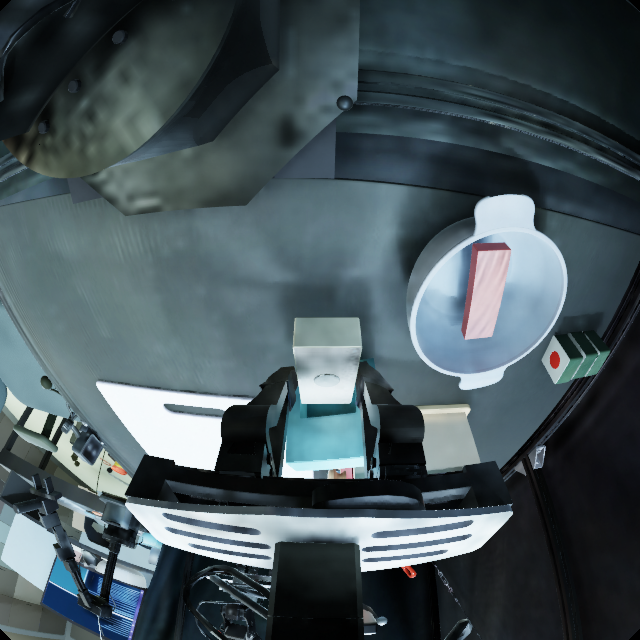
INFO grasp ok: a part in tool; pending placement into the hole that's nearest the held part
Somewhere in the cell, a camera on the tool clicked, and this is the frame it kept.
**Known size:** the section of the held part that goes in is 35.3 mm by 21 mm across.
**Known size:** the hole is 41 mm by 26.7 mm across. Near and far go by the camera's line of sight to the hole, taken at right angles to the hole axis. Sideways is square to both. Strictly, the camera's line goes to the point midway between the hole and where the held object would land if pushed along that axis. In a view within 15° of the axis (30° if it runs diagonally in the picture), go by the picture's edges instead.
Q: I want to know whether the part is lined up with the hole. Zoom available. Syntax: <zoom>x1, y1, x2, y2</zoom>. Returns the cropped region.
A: <zoom>270, 290, 410, 430</zoom>
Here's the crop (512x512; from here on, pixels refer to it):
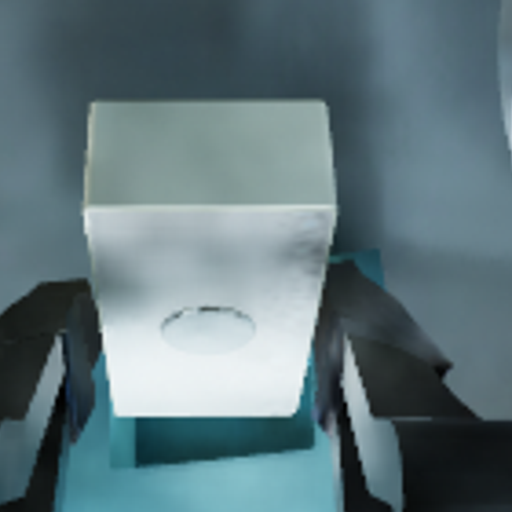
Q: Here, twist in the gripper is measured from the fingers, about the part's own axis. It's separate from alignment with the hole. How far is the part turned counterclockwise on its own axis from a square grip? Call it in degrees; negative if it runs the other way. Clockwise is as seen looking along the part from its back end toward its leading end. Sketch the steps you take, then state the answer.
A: Across its leading end, its midline runs from (116,369) to (293,369)
Square in the fingers, that would run from (116,369) to (293,369)
So it's rolled about 0°
Answer: 0
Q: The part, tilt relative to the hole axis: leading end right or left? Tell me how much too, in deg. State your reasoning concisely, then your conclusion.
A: Leading end at (205,369)
50 mm back along its center line: (209,226)
If it were straight, that would be at (144,230)
The difference has a component of 61.6 px right
At about 6.22 px/mm, that's 61.6 / 6.22 = 9.9 mm
Its back end leans asin(9.9 / 50) = 11° that way, so its leading end points left
Answer: 11 deg left
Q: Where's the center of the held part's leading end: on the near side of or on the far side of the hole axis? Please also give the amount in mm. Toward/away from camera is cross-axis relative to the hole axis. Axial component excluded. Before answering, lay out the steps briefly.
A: Leading end at (205,369), hole at (209,399)
Gap along the axis ≈ 6.7 mm
Pushed straight in, it lands at (211,384)
Its miss has a component of 13.1 px to the far side
Scale that way ≈ 4.34 px/mm
Offset = 13.1 / 4.34 = 3.0 mm
Answer: 3.0 mm to the far side
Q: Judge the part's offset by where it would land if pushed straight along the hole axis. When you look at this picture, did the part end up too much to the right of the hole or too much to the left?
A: right
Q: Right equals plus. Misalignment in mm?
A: 1.7 mm
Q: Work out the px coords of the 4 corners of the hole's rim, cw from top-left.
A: (111,353), (305,329), (315,448), (109,470)
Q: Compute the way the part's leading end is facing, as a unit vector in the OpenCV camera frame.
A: [0.00, 0.65, 0.76]
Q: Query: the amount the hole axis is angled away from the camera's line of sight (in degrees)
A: 28
